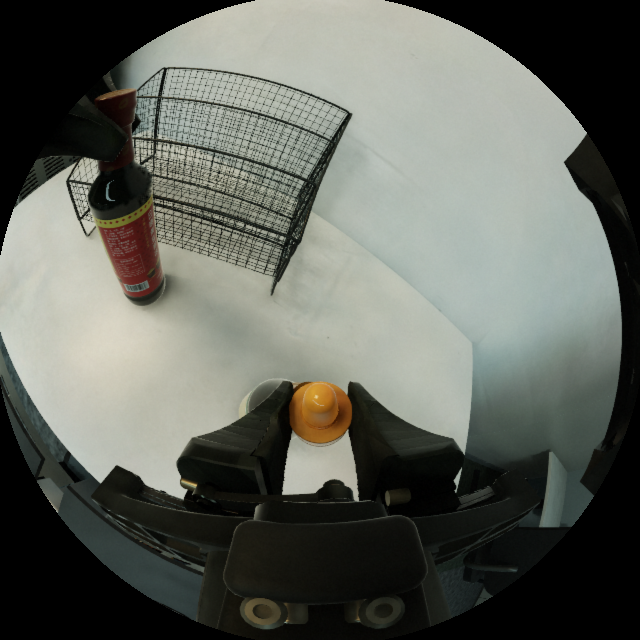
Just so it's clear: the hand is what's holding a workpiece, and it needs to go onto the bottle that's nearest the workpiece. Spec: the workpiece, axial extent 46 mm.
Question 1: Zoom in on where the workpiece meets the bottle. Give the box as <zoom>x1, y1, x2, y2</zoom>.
<zoom>250, 290, 460, 500</zoom>
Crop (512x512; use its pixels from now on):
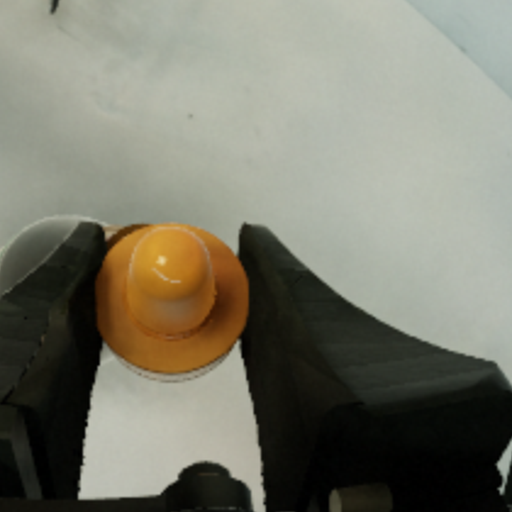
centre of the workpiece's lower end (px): [171, 313]
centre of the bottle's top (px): [147, 274]
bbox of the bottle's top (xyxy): [97, 223, 193, 325]
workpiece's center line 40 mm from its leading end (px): [170, 266]
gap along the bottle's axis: 1.16 cm
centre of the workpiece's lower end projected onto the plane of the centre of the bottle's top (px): [150, 315]
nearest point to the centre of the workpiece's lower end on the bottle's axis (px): [167, 268]
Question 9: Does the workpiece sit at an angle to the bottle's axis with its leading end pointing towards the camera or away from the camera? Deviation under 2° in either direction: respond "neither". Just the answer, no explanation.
away
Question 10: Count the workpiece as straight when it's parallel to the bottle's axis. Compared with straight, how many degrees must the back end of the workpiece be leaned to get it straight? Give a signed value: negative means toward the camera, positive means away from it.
+23°
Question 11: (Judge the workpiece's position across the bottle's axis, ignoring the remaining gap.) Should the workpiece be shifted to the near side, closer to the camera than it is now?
No
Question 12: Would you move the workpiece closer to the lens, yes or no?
No
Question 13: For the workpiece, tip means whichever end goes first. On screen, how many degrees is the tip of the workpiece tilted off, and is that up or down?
12°, down
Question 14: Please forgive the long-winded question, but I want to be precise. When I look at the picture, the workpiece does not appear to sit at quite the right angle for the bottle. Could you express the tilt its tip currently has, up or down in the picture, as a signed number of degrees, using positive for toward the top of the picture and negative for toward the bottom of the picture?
-12°
